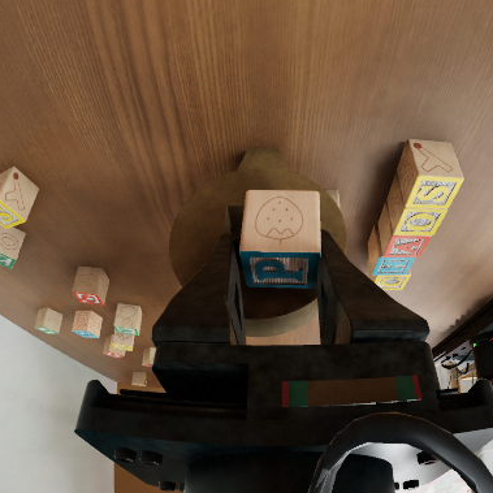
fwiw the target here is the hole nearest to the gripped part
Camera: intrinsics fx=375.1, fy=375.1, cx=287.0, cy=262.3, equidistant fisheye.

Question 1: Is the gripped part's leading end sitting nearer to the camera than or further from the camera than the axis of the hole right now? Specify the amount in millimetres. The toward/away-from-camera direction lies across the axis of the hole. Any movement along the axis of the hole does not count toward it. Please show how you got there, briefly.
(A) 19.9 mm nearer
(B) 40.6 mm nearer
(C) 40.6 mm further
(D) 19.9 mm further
Leading end at [282, 258], hole at [256, 233]
Gap along the axis ≈ 7.5 mm
Pushed straight in, it lands at [282, 266]
Its miss has a component of 35.4 px nearer to the camera
Scale that way ≈ 1.78 px/mm
Offset = 35.4 / 1.78 = 19.9 mm
Answer: A
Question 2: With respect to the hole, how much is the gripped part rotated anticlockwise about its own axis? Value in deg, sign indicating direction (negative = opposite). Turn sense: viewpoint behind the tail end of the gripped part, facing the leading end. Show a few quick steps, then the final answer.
Across its leading end, its midline runs from [249, 257] to [315, 258]
Matched to the hole, that would run from [249, 257] to [315, 258]
So it's rolled about 0°
Answer: 0
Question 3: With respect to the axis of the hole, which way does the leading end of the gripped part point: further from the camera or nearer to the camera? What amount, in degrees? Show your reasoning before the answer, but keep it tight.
Leading end at [282, 258]
20 mm back along its center line: [281, 233]
If it were straight, that would be at [281, 234]
The difference has a component of 0.8 px further from the camera
At about 2.07 px/mm, that's 0.8 / 2.07 = 0.4 mm
Its tail end leans asin(0.4 / 20) = 1° that way, so its leading end points nearer to the camera
Answer: Nearer, 1 degree
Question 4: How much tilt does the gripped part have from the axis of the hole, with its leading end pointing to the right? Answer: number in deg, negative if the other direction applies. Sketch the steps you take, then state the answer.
Leading end at [282, 258]
20 mm back along its center line: [281, 233]
If it were straight, that would be at [281, 234]
The difference has a component of 0.1 px to the right
At about 2.47 px/mm, that's 0.1 / 2.47 = 0.0 mm
Its tail end leans asin(0.0 / 20) = 0° that way
Answer: 0
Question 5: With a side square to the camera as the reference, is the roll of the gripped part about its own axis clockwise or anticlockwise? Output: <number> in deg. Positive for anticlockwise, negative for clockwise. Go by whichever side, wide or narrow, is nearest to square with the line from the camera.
-3
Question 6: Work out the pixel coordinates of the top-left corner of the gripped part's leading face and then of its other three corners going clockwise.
[251, 230], [315, 231], [316, 289], [246, 287]
